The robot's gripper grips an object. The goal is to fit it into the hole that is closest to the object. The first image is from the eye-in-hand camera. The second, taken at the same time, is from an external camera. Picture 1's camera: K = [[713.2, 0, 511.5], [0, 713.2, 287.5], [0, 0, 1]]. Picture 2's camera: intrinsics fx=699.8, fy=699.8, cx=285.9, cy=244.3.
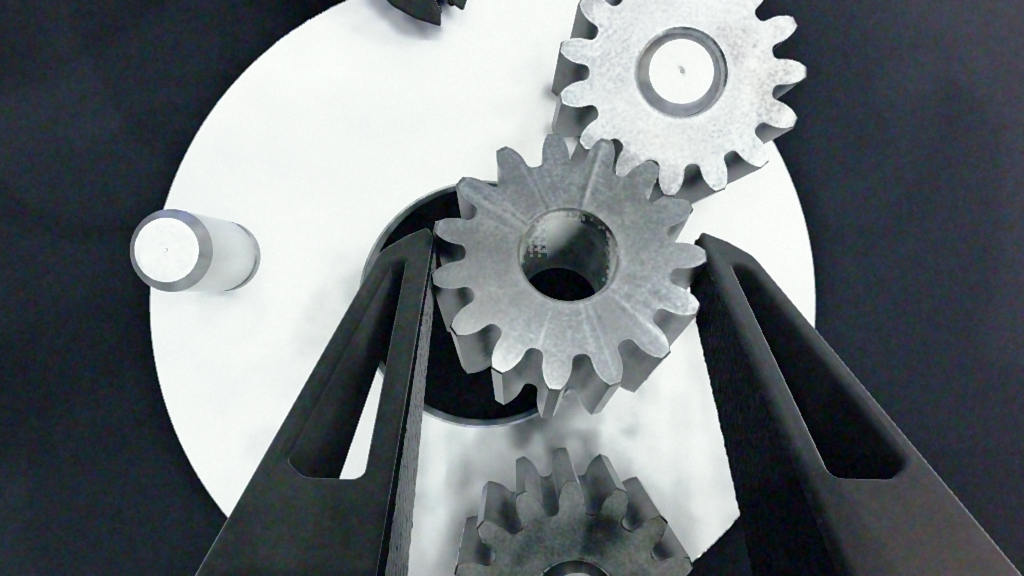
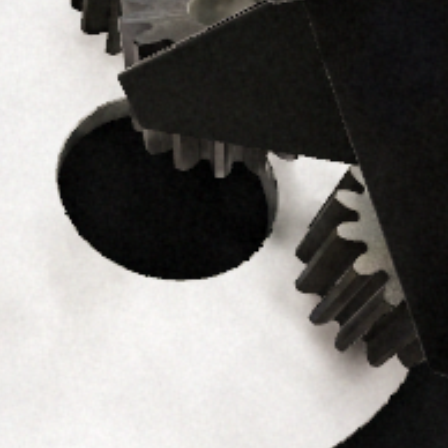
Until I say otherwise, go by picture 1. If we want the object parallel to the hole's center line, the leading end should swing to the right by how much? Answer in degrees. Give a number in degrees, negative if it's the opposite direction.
0
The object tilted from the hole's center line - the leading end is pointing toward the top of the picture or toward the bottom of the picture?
Down
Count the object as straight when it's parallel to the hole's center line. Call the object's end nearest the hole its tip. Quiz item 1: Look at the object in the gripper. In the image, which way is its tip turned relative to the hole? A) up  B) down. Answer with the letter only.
B
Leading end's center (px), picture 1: [558, 305]
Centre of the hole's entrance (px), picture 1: [481, 304]
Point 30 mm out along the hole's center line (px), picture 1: [473, 309]
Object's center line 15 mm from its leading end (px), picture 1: [563, 278]
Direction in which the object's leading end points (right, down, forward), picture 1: [0.00, 0.32, 0.95]
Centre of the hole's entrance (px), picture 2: [172, 181]
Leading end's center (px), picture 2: [227, 114]
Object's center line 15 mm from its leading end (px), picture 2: [227, 57]
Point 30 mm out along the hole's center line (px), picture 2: [200, 95]
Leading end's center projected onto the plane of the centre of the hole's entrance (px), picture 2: [214, 148]
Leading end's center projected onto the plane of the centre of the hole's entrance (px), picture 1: [554, 303]
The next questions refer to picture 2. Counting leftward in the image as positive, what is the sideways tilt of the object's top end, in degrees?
17°
